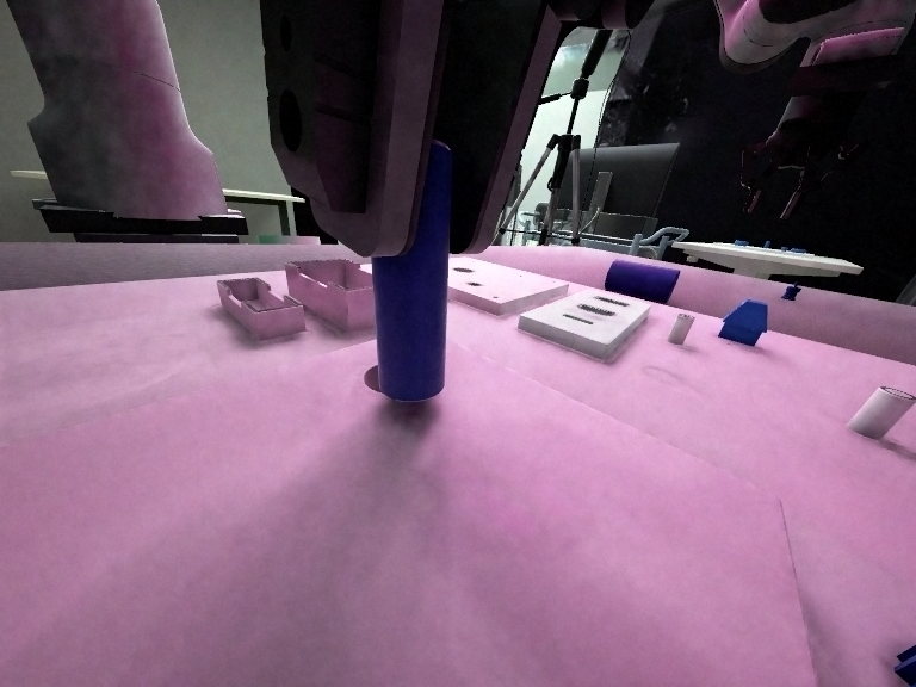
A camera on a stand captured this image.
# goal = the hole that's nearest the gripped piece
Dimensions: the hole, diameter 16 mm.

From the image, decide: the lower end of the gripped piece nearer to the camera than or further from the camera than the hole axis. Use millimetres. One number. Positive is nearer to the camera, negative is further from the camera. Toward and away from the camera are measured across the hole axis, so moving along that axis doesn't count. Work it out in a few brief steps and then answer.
Leading end at (412, 386), hole at (394, 376)
Gap along the axis ≈ 4.1 mm
Pushed straight in, it lands at (411, 399)
Its miss has a component of 23.6 px nearer to the camera
Scale that way ≈ 2.19 px/mm
Offset = 23.6 / 2.19 = 10.8 mm
=> 10.8
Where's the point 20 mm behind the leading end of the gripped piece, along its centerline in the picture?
(411, 304)
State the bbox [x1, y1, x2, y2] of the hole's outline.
[364, 361, 423, 393]
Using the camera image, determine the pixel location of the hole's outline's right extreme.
(424, 376)
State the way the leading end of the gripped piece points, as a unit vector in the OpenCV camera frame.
[-0.05, 0.93, 0.37]
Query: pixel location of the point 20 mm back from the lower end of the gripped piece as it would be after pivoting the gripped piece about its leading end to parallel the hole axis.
(416, 306)
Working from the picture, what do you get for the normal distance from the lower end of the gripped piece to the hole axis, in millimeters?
11.7
